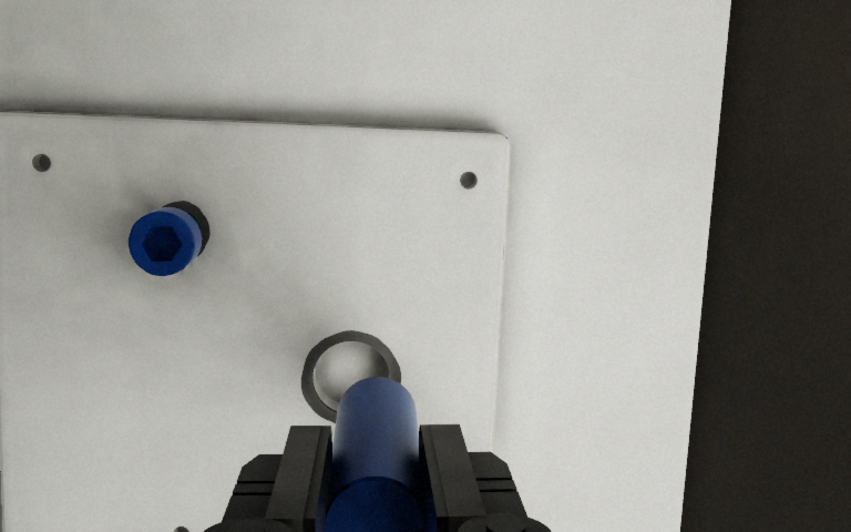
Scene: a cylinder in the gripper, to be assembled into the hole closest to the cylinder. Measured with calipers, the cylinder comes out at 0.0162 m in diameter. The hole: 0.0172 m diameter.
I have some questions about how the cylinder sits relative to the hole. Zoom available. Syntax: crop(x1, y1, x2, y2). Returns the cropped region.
crop(210, 202, 540, 532)
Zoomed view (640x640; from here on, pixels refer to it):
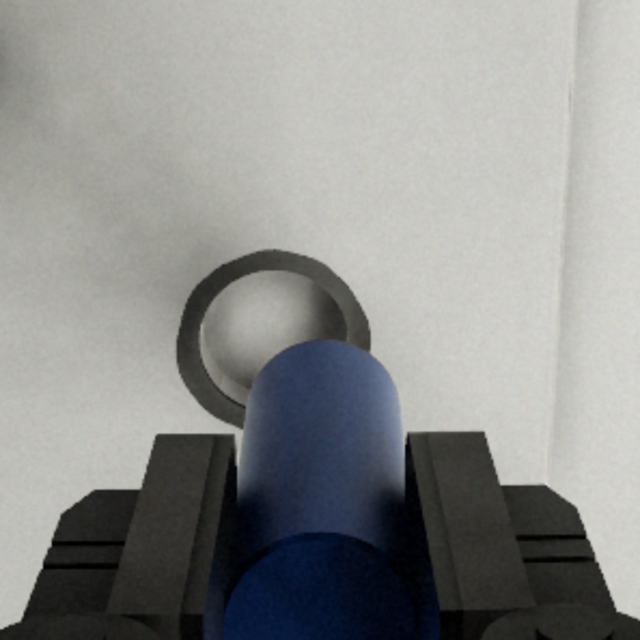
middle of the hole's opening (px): (274, 342)
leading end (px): (323, 410)
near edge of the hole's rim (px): (277, 269)
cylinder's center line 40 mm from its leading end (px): (320, 579)
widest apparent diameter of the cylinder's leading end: 154 px
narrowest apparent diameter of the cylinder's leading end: 144 px
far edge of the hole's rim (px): (271, 414)
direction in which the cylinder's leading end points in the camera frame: [-0.04, -0.20, 0.98]
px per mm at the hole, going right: 8.8
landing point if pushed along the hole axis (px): (323, 364)
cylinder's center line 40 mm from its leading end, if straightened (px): (324, 566)

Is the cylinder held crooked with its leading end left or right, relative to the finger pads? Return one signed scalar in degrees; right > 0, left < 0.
1

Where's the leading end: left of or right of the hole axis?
right

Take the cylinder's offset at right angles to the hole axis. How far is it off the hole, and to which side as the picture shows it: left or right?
6 mm to the right

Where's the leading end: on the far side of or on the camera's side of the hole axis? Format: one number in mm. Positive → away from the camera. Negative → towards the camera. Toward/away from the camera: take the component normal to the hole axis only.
2

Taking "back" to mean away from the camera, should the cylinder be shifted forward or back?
forward

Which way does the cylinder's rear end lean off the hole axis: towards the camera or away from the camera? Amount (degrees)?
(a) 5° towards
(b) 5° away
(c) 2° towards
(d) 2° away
d

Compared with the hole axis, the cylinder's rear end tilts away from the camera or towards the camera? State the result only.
away
